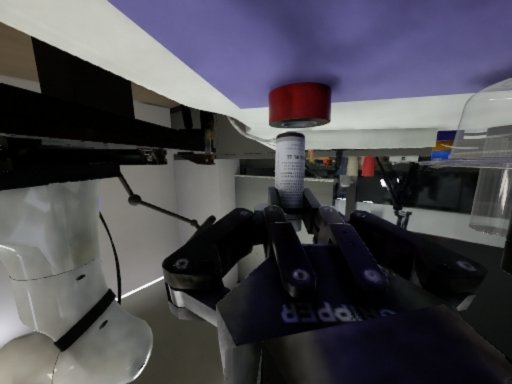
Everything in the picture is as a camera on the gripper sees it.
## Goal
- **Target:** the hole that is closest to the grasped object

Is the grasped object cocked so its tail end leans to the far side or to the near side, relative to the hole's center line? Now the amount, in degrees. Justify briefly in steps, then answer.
If it were straight, the grasped object would be seen about 84° from end-on
It's seen about 75° from end-on
Its tail end leans 84 - 75 = 9° to the near side, so its leading end points to the far side
Answer: Near side, 9 degrees
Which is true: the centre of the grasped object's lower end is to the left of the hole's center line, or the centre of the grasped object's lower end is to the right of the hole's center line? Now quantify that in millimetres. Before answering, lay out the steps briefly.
Leading end at (290, 135), hole at (298, 124)
Gap along the axis ≈ 10.5 mm
Pushed straight in, it lands at (290, 122)
Its miss has a component of 8.3 px left
Scale that way ≈ 1.21 px/mm
Offset = 8.3 / 1.21 = 6.9 mm
Answer: Left, 6.9 mm
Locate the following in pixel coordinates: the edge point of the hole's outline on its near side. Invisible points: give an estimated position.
(299, 121)
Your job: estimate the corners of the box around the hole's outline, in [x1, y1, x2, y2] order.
[283, 121, 315, 126]
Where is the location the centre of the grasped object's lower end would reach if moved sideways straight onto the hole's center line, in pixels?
(298, 136)
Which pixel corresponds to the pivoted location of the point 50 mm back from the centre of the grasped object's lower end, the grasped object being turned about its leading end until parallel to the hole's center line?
(289, 195)
